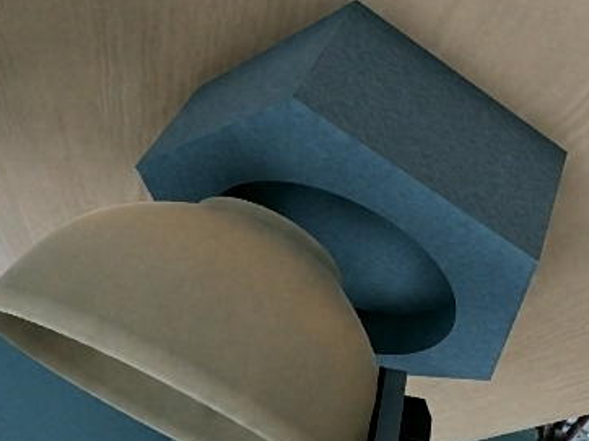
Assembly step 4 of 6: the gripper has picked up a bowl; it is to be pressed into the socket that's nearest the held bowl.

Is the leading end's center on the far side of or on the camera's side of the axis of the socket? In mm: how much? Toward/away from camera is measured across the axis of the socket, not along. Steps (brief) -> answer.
Leading end at (266, 256), socket at (324, 282)
Gap along the axis ≈ 5.2 mm
Pushed straight in, it lands at (274, 242)
Its miss has a component of 11.5 px towards the camera
Scale that way ≈ 1.69 px/mm
Offset = 11.5 / 1.69 = 6.8 mm
Answer: 6.8 mm to the camera's side
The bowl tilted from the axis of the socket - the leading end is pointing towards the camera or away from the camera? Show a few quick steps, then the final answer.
If it were straight, the bowl would be seen about 60° from end-on
It's seen about 64° from end-on
Its back end leans 64 - 60 = 4° away from the camera, so its leading end points towards the camera
Answer: towards
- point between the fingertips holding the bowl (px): (365, 407)
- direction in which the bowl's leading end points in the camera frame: [0.41, -0.82, 0.38]
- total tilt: 4°
